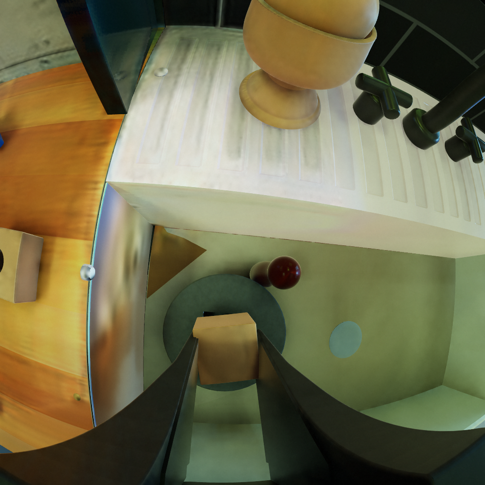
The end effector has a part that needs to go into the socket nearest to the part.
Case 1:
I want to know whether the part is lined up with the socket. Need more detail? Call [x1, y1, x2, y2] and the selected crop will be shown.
[170, 270, 280, 380]
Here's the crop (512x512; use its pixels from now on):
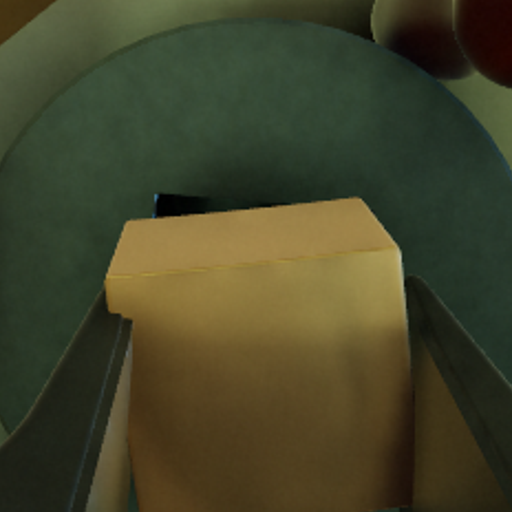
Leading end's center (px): [256, 320]
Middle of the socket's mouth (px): [257, 307]
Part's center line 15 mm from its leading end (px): [261, 356]
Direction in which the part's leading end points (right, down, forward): [-0.11, 0.11, 0.99]
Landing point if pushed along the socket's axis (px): [250, 297]
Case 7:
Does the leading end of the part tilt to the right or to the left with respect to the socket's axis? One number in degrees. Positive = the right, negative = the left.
0.8
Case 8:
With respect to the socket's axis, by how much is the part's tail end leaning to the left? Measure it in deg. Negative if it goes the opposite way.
0.8
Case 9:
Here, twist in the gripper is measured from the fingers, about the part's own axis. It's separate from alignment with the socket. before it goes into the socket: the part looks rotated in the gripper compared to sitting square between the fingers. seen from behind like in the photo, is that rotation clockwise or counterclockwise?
counterclockwise
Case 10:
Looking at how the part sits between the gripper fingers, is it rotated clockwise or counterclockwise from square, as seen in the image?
Counterclockwise
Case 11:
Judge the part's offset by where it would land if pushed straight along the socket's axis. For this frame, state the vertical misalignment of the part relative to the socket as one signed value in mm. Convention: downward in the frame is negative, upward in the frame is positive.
+1.6 mm
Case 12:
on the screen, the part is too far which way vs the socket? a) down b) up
b
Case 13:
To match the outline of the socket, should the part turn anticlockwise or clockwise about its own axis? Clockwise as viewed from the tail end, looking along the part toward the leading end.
Clockwise
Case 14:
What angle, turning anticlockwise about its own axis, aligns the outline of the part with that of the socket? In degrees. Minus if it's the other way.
-11.0
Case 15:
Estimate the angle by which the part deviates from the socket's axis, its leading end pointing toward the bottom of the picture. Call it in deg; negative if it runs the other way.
-2.0
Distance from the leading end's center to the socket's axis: 1.8 mm
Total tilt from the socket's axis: 2.2°
